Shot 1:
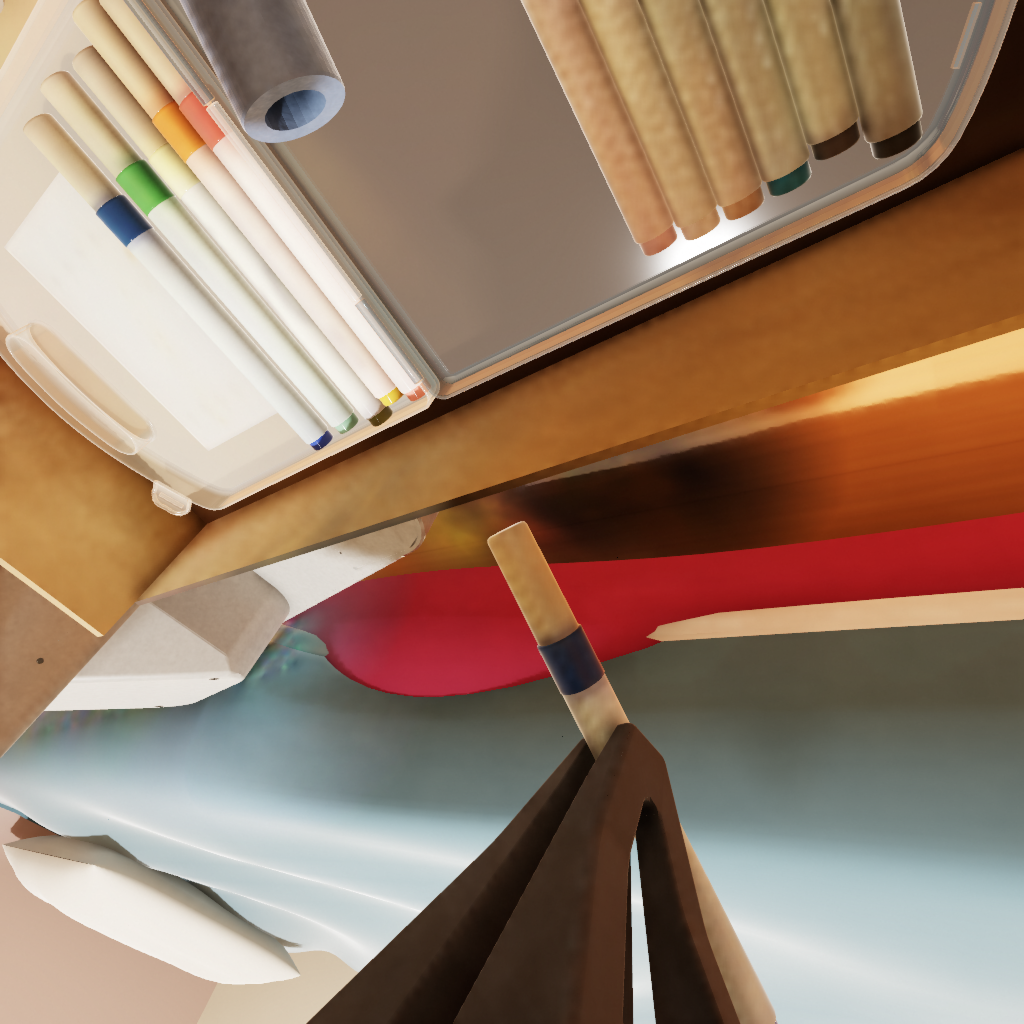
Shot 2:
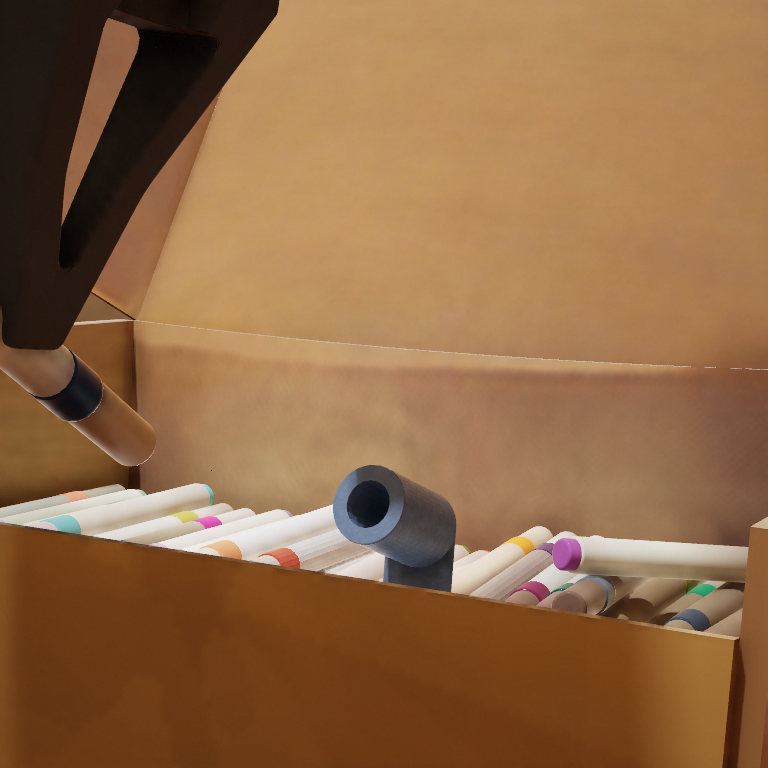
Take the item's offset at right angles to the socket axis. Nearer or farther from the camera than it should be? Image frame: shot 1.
farther
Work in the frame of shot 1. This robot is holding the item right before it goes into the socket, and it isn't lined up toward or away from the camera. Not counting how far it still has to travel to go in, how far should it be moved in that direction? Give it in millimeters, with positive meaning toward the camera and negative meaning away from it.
+9.0 mm
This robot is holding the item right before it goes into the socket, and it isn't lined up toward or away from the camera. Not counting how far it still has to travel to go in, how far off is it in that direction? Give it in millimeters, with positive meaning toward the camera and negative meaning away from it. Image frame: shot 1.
-9.0 mm
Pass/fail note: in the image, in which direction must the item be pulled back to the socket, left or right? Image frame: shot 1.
Left
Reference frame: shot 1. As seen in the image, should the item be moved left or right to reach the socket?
Left
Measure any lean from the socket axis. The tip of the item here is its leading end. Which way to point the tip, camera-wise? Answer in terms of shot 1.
Toward the camera.
